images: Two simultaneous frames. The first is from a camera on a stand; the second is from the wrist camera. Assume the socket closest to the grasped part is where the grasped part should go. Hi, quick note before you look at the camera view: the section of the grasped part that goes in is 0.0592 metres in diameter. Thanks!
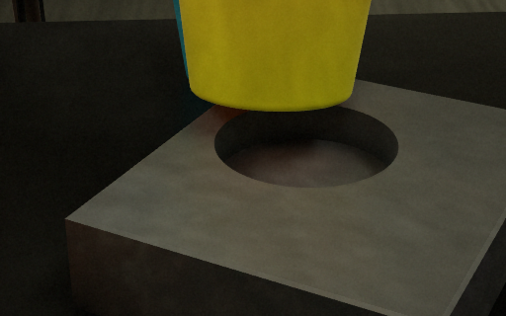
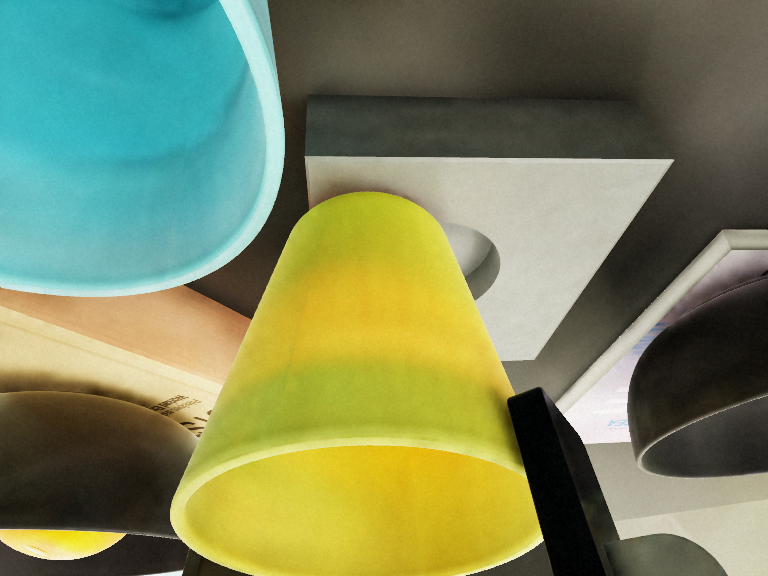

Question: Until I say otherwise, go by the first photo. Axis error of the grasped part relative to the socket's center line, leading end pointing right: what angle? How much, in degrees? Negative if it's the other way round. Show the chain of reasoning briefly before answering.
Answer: Leading end at (270, 92)
20 mm back along its center line: (273, 34)
If it were straight, that would be at (271, 37)
The difference has a component of 1.4 px right
At about 3.01 px/mm, that's 1.4 / 3.01 = 0.5 mm
Its rear end leans asin(0.5 / 20) = 1° that way, so its leading end points left
=> -1
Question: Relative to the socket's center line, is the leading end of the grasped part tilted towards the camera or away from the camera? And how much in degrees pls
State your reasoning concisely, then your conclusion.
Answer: Leading end at (270, 92)
20 mm back along its center line: (273, 34)
If it were straight, that would be at (271, 37)
The difference has a component of 4.0 px away from the camera
At about 1.09 px/mm, that's 4.0 / 1.09 = 3.7 mm
Its rear end leans asin(3.7 / 20) = 11° that way, so its leading end points towards the camera
=> towards, 11°
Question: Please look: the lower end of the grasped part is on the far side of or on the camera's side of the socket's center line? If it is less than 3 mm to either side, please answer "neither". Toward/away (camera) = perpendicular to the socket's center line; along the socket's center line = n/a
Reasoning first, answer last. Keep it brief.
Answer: The first photo: leading end at (270, 92), socket at (306, 141)
The second photo: leading end at (368, 260), socket at (422, 276)
Let g be the gap along the axis, d the offset away from the first photo's camera, and s the offset to the right in the first photo
s ≈ -12.0 mm
In the first photo it looks 16.5 mm out along the axis: 0.89 g + 0.45 d + 0.01 s = 16.5
In the second photo it looks -8.2 mm out along the axis: 0.8 g - 0.58 d - 0.13 s = -8.2
Solving: g = 6.0 mm, d = 25.1 mm
=> far side
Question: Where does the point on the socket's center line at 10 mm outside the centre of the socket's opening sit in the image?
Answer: (307, 113)
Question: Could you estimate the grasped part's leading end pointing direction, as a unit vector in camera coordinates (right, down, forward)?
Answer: [-0.03, 0.95, 0.30]
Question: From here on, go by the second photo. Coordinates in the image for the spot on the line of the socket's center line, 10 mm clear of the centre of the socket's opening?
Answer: (425, 298)
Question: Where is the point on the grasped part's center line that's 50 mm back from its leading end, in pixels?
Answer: (367, 384)
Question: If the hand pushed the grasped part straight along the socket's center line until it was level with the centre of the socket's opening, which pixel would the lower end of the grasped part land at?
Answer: (367, 247)
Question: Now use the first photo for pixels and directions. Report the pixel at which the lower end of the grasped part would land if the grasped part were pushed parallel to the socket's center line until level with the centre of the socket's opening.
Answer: (270, 108)
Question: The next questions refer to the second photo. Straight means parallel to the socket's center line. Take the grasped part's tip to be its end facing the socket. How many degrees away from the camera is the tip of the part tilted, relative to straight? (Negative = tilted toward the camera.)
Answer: 11°
